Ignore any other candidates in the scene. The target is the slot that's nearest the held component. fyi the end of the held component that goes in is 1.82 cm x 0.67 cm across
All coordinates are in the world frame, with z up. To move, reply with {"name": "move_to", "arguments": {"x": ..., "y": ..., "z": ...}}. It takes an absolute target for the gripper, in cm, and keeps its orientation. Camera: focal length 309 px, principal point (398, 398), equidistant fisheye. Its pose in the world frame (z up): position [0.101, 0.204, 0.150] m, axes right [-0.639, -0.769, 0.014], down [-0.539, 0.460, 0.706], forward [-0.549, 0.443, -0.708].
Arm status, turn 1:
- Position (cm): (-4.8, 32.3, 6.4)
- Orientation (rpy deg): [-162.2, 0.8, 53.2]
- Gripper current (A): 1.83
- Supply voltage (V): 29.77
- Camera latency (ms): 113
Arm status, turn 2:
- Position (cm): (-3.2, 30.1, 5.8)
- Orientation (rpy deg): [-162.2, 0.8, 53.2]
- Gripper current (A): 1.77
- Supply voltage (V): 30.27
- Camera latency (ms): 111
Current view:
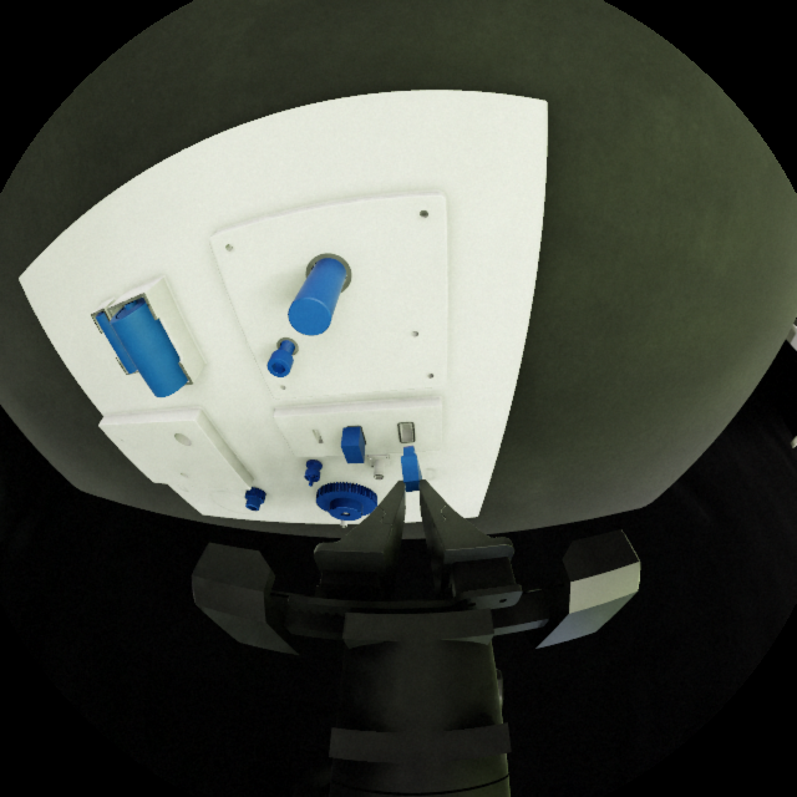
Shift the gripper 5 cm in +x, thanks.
{"name": "move_to", "arguments": {"x": 1.8, "y": 30.1, "z": 5.8}}

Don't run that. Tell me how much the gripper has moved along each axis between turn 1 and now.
(1.6, -2.2, -0.6)

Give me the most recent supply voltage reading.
30.27 V
